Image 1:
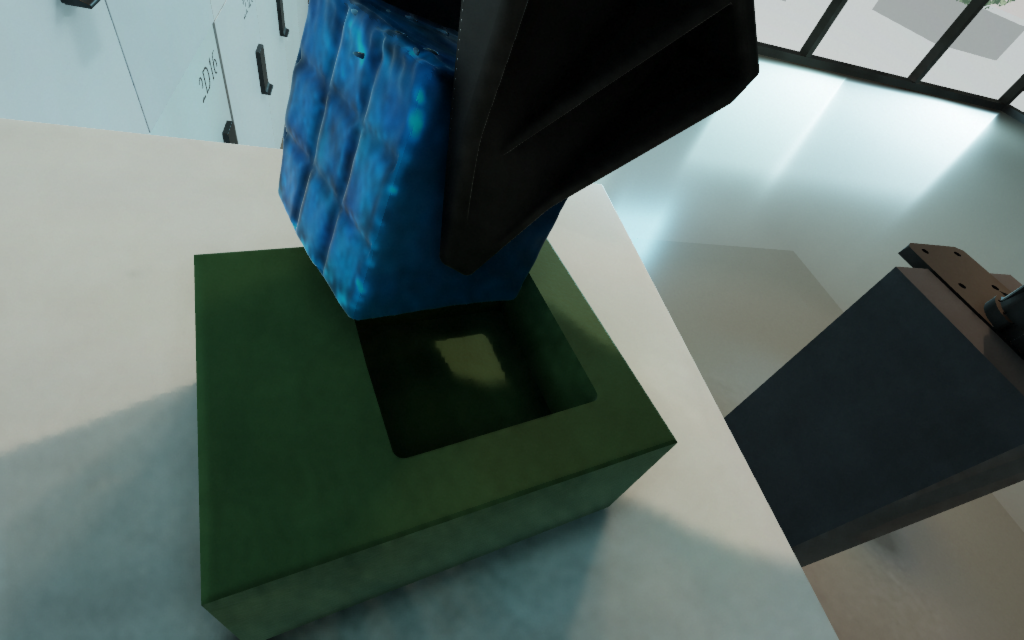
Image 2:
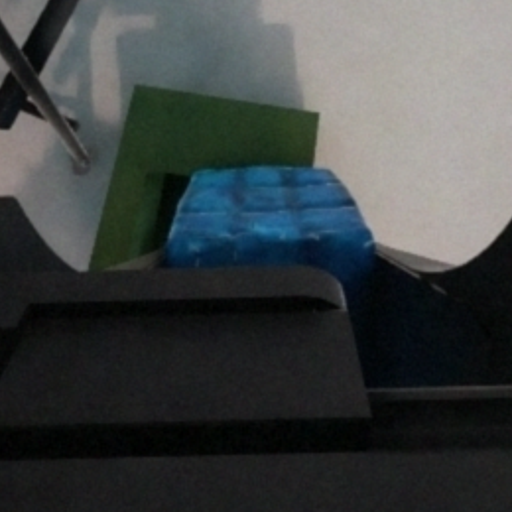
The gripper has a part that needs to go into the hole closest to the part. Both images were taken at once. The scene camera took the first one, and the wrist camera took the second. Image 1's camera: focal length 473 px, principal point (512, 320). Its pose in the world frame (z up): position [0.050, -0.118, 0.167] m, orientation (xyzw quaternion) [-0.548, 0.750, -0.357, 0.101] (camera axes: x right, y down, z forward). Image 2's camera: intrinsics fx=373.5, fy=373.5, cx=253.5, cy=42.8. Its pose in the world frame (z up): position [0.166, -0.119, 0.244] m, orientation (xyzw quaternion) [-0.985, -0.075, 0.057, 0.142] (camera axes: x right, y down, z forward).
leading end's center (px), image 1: (399, 250)
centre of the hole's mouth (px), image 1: (468, 335)
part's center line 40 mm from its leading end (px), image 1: (440, 127)
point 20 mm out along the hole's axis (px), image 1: (481, 291)
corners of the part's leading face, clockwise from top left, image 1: (270, 191), (431, 206), (519, 305), (346, 321)
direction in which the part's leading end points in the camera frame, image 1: [-0.40, 0.75, 0.52]
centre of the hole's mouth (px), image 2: (199, 252)
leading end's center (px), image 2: (265, 234)
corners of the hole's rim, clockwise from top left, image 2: (147, 168), (281, 192), (259, 351), (113, 315)
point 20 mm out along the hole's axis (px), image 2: (188, 264)
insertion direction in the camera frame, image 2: [0.09, 0.29, 0.95]
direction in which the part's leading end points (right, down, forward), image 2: [0.00, 0.03, 1.00]
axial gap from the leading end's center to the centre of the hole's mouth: 11 mm
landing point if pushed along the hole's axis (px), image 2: (266, 229)
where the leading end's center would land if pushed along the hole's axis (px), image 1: (396, 275)

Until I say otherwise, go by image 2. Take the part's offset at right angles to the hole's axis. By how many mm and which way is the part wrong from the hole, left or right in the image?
31 mm right

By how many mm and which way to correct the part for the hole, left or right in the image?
31 mm left

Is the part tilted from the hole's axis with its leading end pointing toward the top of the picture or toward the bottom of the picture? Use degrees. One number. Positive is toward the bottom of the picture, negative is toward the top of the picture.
-15

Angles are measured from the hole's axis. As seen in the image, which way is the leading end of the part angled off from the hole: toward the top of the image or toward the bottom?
top

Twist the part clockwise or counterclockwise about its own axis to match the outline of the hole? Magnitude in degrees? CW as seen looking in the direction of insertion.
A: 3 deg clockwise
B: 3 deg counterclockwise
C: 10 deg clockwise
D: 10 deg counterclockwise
C

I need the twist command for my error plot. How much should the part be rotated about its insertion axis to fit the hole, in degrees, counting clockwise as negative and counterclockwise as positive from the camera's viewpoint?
-10°

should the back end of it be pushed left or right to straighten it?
left

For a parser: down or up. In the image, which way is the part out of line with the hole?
up

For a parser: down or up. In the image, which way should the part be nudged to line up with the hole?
down
